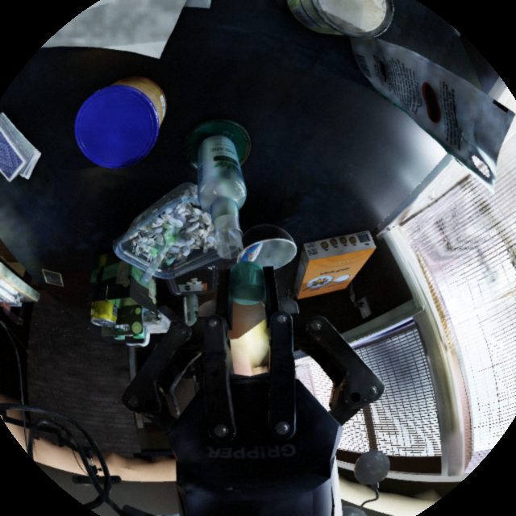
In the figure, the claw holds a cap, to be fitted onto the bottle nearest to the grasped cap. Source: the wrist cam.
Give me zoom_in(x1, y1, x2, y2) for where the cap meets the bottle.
zoom_in(200, 220, 300, 320)
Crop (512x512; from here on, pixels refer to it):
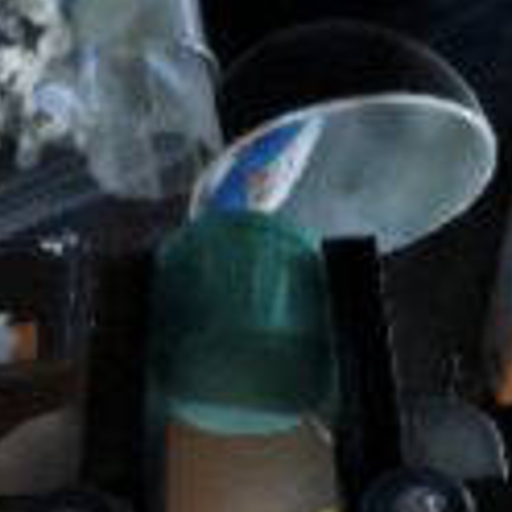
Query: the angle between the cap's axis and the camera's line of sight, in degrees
48
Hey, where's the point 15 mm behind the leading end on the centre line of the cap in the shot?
[242, 350]
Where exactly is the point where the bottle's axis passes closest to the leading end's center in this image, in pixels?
[175, 275]
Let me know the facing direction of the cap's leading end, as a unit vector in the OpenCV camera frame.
[-0.05, -0.70, 0.71]
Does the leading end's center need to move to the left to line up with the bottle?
Yes
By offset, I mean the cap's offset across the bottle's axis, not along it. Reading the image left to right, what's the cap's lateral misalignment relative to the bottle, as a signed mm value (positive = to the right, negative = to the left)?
+9.5 mm
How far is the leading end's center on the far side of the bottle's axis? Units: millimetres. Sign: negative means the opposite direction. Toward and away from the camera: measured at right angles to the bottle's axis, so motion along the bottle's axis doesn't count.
+1.6
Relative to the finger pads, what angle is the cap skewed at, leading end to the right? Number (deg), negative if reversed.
0
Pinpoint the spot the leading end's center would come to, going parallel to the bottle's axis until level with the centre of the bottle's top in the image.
[219, 159]
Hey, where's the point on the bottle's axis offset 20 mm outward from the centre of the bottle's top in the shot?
[176, 281]
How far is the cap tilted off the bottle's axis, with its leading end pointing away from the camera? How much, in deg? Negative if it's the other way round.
+15
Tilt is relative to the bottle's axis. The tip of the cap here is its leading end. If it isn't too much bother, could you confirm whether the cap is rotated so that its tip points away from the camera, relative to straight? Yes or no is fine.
Yes
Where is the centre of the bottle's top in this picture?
[157, 164]
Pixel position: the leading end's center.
[240, 268]
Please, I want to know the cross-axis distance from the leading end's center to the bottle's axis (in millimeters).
9.6
